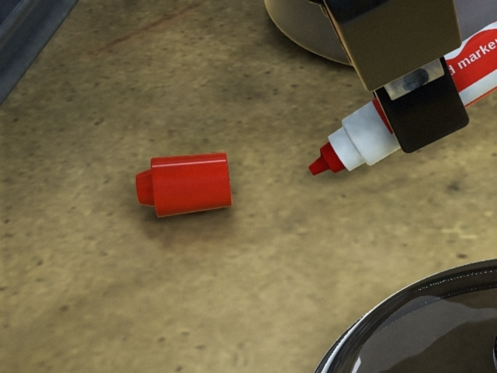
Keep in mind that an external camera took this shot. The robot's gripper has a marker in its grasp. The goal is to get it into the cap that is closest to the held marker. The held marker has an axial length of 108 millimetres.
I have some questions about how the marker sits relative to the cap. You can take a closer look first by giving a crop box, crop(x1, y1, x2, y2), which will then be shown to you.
crop(160, 0, 430, 270)
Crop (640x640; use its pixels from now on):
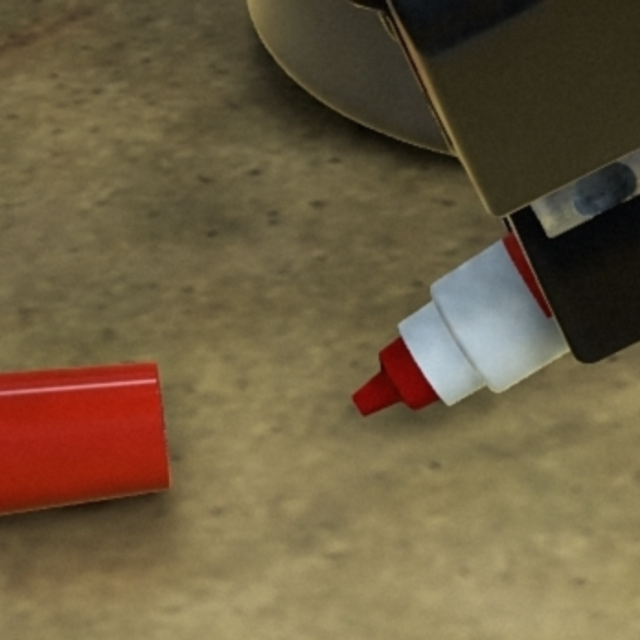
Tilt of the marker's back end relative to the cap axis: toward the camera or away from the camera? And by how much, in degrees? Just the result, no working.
toward, 12°
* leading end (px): (358, 406)
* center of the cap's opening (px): (164, 425)
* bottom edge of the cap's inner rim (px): (169, 477)
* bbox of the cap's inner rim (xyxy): [158, 373, 169, 477]
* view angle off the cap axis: 90°
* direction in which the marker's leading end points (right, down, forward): [-0.83, 0.52, 0.18]
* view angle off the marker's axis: 82°
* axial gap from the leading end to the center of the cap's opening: 25 mm
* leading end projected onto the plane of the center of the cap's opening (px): (164, 427)
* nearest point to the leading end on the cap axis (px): (359, 403)
